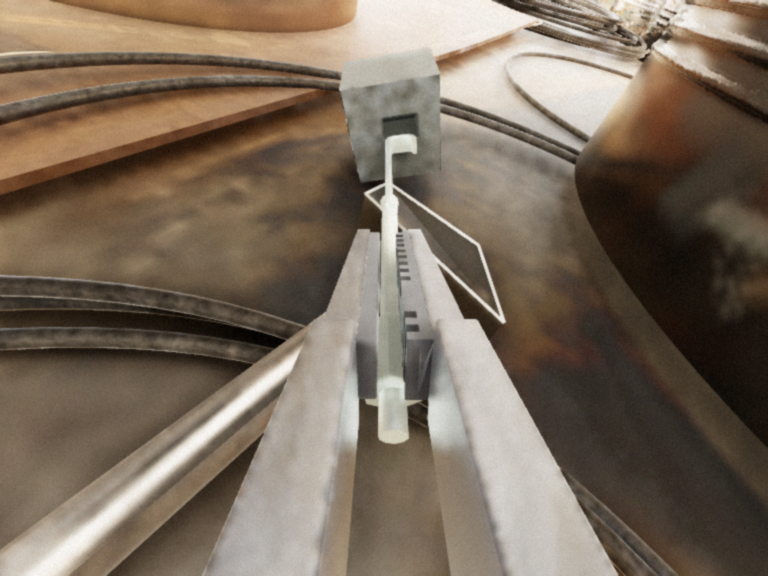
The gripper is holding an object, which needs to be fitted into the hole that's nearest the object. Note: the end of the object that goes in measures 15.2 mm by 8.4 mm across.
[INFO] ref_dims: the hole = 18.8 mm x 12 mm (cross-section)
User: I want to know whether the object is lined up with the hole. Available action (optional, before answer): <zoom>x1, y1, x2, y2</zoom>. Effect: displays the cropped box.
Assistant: <zoom>320, 60, 470, 210</zoom>
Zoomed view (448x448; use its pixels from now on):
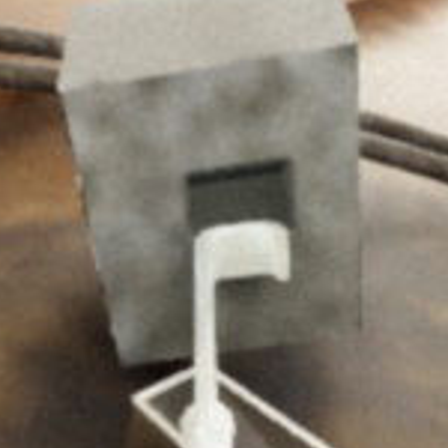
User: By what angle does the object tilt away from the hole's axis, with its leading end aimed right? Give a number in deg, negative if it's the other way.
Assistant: 0.1
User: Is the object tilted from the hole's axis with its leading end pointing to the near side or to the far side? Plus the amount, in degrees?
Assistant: far side, 8.4°
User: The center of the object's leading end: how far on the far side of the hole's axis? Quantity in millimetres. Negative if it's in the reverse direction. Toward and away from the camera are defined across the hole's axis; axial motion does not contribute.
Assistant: 6.5
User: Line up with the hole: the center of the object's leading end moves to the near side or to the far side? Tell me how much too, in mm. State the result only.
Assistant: near side, 6.5 mm
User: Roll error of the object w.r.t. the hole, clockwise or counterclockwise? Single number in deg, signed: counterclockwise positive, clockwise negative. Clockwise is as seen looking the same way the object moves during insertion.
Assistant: -1.0
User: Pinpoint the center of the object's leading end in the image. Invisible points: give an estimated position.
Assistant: (241, 247)
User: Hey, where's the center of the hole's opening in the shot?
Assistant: (239, 202)
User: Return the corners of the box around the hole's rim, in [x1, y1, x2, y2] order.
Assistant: [178, 156, 297, 245]
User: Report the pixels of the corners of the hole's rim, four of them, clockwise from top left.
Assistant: (178, 173), (293, 156), (297, 228), (188, 245)
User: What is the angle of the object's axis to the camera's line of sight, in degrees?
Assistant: 17.9°
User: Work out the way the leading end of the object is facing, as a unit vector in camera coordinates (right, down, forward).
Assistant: [0.00, -0.66, 0.75]
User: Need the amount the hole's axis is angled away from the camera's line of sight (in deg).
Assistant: 24.1°
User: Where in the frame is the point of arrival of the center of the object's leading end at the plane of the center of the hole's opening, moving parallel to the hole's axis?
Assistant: (240, 240)
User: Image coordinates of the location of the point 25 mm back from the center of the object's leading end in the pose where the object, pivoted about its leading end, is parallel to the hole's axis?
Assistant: (249, 325)
